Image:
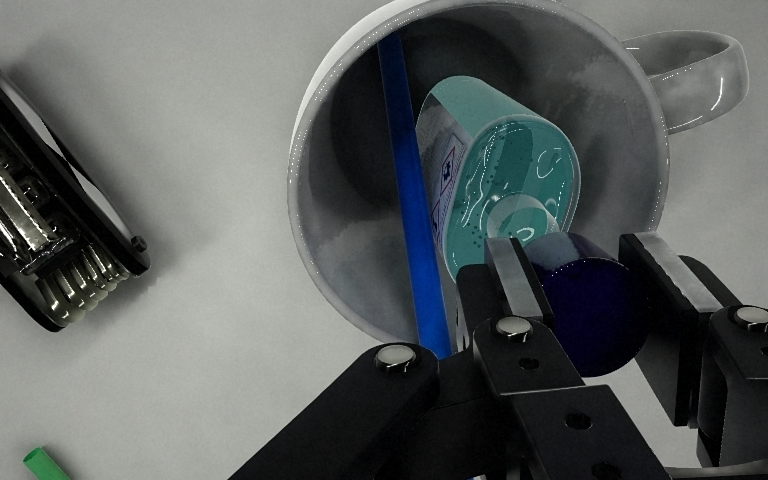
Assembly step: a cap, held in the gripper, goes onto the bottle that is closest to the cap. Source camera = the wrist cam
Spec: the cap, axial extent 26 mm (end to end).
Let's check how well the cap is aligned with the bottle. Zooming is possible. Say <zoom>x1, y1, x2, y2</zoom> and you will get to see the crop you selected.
<zoom>420, 130, 700, 410</zoom>
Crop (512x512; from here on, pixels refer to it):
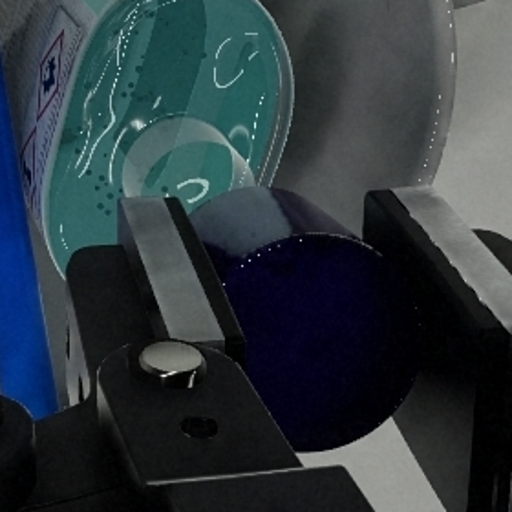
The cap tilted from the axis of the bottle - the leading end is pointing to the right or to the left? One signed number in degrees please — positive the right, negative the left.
4.6
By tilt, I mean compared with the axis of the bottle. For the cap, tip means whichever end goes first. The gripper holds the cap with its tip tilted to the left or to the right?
The tip is tilted to the right.
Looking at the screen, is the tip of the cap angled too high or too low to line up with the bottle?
Too low
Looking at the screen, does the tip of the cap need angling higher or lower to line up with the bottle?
Higher
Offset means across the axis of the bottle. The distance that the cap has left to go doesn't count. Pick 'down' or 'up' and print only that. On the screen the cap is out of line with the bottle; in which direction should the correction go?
up
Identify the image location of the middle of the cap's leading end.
(253, 278)
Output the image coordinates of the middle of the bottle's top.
(175, 173)
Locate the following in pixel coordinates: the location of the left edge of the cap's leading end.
(158, 279)
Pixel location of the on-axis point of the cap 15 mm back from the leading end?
(283, 315)
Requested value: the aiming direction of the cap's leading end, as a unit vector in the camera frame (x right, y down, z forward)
[0.00, -0.21, 0.98]
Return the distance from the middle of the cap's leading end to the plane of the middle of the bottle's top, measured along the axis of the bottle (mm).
26
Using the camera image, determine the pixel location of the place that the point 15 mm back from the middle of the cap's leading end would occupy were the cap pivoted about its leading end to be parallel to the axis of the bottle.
(294, 331)
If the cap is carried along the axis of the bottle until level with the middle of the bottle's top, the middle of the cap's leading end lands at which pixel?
(196, 205)
